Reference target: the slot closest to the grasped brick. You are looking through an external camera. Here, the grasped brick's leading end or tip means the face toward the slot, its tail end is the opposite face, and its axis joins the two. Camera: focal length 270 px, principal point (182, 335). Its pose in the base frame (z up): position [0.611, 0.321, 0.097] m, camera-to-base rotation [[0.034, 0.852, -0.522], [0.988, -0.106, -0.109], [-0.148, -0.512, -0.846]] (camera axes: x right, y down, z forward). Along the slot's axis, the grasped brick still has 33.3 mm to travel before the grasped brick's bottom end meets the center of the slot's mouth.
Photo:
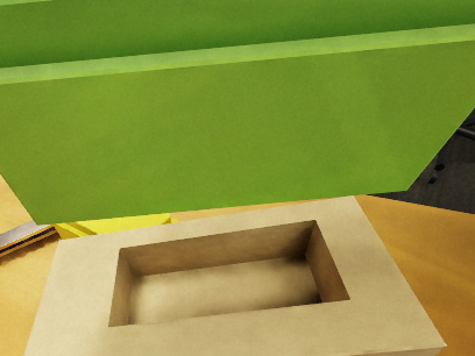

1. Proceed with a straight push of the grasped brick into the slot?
Not yet. Tilt the grasped brick's tail end 6 deg left and 8 deg away from the camera, pivoting on its leading end. Then slide it straight in.

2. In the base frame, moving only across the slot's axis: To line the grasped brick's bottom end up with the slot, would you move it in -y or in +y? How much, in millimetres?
+y, 0.2 mm

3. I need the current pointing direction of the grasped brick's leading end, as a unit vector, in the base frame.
[-0.15, -0.10, -0.98]

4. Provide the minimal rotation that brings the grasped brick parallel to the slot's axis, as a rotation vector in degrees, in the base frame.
[6, -9, 0]

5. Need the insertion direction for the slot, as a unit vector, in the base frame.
[0.00, 0.00, -1.00]

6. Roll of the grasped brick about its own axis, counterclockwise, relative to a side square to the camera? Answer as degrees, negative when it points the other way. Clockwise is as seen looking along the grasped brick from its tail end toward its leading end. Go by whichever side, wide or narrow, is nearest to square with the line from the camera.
+9
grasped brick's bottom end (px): (211, 148)
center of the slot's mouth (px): (218, 270)
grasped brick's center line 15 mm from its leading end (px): (217, 41)
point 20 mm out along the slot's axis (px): (214, 209)
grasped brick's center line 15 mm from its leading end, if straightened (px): (204, 36)
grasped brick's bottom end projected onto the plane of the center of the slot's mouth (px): (217, 271)
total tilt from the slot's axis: 11 deg
